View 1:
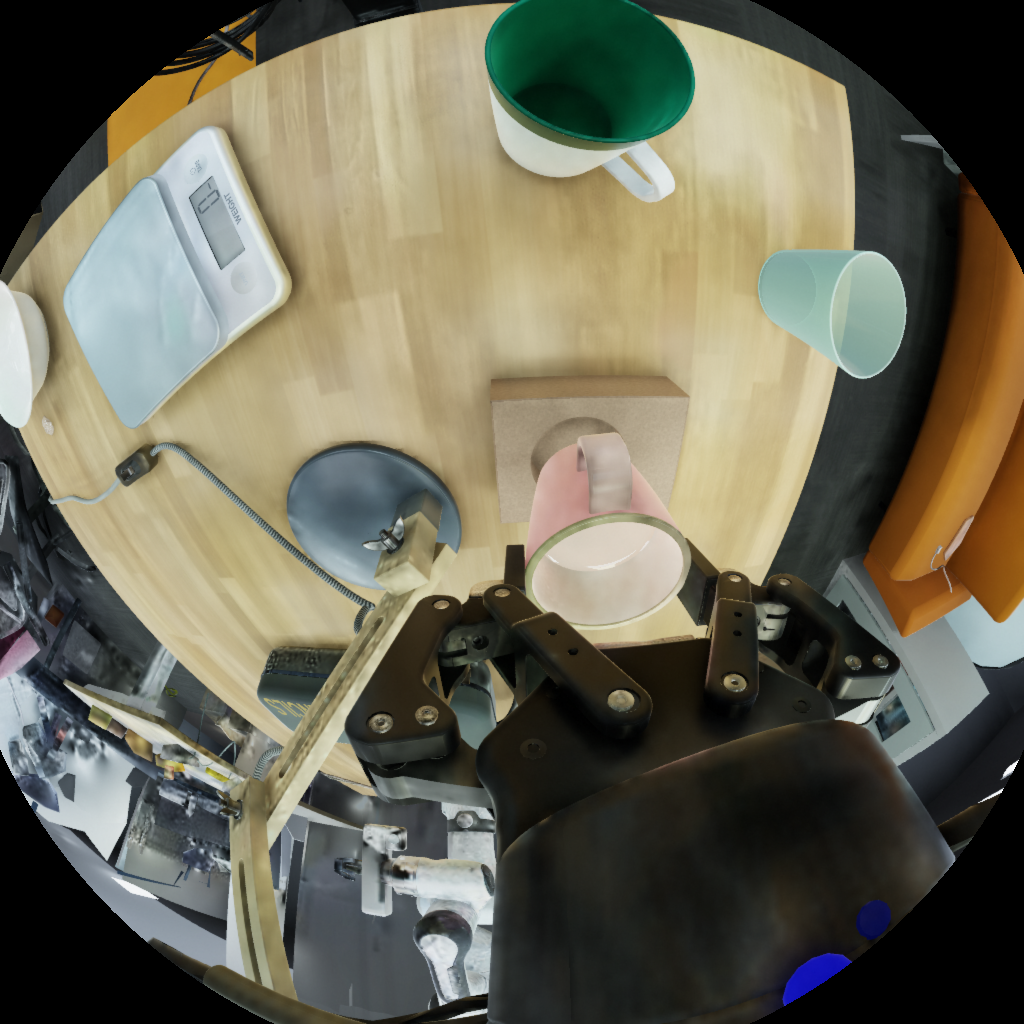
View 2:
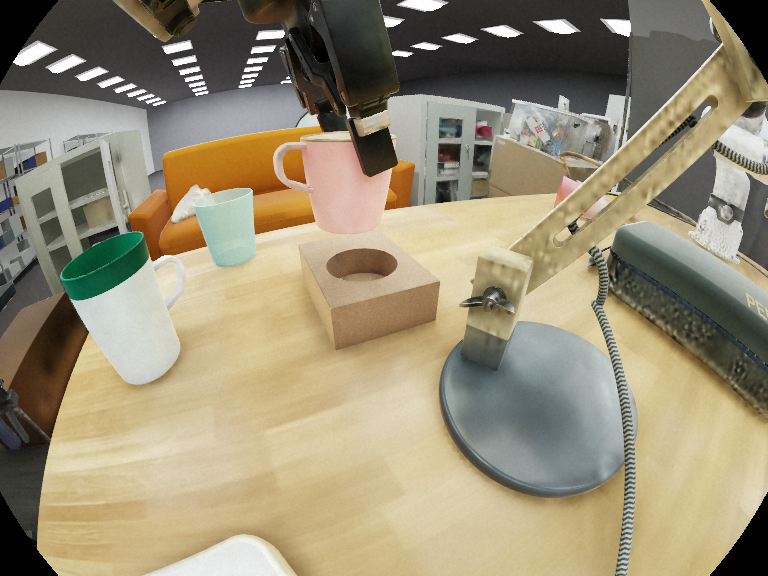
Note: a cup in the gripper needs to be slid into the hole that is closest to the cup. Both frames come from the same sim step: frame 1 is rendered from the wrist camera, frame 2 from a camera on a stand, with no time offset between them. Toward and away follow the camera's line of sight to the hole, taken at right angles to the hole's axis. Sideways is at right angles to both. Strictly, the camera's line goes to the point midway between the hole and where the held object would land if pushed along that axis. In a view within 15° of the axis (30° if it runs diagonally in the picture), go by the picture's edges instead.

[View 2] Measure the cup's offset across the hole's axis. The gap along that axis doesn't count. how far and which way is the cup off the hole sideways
9 mm left
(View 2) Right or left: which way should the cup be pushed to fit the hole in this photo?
It should be pushed to the right.
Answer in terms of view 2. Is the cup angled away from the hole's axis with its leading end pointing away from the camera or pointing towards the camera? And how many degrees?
away, 2°
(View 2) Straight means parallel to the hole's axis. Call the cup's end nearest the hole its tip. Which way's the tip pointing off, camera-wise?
Away from the camera.
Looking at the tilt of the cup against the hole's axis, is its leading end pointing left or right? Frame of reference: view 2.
left
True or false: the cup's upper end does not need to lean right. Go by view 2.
true
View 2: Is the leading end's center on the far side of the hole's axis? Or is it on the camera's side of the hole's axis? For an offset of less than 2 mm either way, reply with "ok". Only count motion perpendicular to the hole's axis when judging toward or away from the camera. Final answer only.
camera's side
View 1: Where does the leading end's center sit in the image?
(585, 483)
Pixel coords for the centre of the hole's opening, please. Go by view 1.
(579, 462)
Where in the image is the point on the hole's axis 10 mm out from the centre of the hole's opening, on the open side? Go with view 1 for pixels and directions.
(582, 470)
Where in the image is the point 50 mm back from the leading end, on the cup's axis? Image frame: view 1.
(602, 552)
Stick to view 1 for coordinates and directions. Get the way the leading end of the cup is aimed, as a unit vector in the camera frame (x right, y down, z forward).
[0.01, -0.63, 0.78]
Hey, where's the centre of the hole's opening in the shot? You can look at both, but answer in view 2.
(361, 263)
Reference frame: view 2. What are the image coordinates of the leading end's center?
(348, 222)
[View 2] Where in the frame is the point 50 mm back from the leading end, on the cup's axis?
(348, 157)
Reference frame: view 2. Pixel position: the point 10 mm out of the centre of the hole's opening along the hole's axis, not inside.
(361, 252)
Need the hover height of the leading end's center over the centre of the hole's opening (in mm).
40 mm
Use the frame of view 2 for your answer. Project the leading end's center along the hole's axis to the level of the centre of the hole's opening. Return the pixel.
(351, 268)
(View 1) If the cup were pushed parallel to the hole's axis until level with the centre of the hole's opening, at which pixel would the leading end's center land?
(572, 446)
